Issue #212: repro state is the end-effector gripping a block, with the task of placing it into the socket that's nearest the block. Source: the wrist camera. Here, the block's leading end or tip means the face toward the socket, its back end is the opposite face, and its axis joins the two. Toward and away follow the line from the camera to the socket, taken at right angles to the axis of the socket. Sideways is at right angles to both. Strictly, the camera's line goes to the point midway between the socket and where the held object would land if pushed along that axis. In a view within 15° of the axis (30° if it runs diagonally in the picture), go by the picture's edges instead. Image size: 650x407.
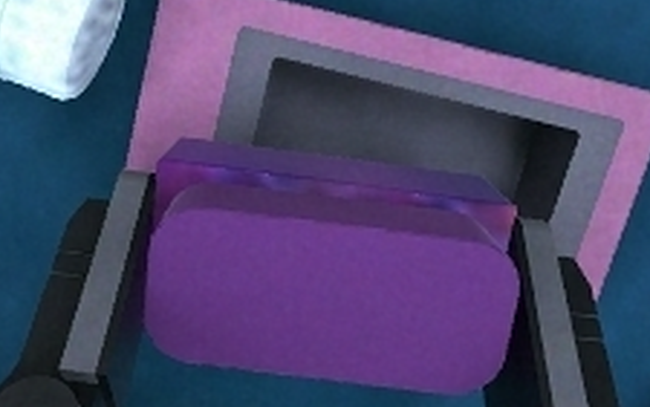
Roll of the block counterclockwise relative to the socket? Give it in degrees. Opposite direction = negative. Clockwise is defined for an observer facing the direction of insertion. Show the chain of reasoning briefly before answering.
Across its leading end, its midline runs from (170,208) to (469,247)
Matched to the socket, that would run from (173,192) to (465,262)
So it's rolled about 6° counterclockwise
So: 6
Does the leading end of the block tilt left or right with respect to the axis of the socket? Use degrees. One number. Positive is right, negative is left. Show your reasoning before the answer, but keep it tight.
Leading end at (320,227)
30 mm back along its center line: (330,288)
If it were straight, that would be at (333,288)
The difference has a component of 2.3 px left
At about 6.22 px/mm, that's 2.3 / 6.22 = 0.4 mm
Its back end leans asin(0.4 / 30) = 1° that way, so its leading end points right
So: 1
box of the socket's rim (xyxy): [234, 55, 581, 286]
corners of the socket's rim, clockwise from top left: (273,55), (581,131), (527,286), (234,217)
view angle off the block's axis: 19°
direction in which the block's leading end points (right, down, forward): [0.02, -0.21, 0.98]
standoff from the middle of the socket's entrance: 10.4 mm
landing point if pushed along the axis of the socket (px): (316,212)
